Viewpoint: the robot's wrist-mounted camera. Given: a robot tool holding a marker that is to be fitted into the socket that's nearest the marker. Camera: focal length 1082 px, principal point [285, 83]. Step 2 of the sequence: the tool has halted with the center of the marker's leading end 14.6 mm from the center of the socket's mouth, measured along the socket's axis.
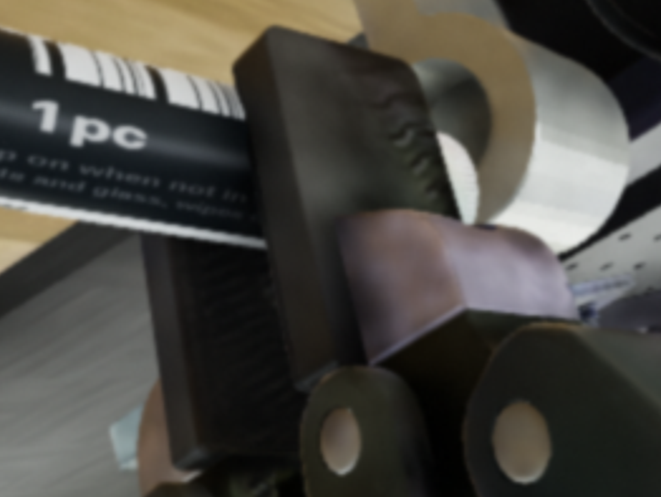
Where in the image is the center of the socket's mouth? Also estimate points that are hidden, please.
[429, 125]
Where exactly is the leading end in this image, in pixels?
[427, 203]
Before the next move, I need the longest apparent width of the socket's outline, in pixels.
138 px
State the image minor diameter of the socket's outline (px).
117 px
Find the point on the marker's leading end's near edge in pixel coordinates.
[477, 218]
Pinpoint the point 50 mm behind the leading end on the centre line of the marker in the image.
[66, 130]
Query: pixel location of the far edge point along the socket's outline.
[374, 114]
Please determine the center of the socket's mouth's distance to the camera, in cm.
15.8 cm
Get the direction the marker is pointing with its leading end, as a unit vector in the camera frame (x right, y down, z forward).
[0.80, 0.21, 0.56]
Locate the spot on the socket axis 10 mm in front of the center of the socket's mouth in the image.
[391, 115]
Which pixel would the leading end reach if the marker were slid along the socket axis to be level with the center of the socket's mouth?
[483, 213]
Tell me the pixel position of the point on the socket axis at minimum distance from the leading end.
[373, 109]
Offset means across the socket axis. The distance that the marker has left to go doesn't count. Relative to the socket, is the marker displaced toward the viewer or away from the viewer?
Toward the viewer
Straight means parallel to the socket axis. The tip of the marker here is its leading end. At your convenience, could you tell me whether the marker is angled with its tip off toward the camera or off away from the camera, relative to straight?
Toward
